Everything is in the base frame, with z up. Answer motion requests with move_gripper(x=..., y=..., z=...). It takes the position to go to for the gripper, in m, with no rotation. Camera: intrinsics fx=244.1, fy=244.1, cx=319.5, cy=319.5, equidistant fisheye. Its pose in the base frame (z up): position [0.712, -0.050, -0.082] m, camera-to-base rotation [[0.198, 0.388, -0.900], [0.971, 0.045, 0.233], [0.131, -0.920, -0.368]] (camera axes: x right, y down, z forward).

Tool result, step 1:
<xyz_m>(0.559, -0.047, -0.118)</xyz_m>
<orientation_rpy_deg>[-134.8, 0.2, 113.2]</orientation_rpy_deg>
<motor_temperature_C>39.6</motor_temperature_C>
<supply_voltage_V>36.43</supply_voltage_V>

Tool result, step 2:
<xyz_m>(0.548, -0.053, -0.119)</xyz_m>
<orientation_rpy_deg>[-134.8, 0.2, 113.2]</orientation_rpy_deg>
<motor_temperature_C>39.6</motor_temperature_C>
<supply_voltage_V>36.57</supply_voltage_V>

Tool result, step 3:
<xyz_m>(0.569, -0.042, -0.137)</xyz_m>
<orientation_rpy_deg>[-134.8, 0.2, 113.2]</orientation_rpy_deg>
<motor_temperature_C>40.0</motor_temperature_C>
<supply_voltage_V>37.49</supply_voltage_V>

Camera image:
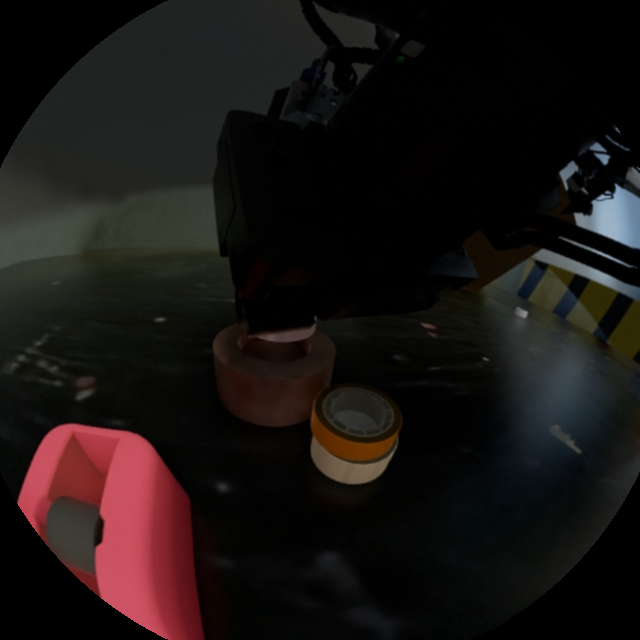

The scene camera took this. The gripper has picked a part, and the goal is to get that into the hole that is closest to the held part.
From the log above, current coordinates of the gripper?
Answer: (0.569, -0.042, -0.137)
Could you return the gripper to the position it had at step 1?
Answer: move_gripper(x=0.559, y=-0.047, z=-0.118)
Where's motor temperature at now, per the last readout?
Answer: 40.0 C
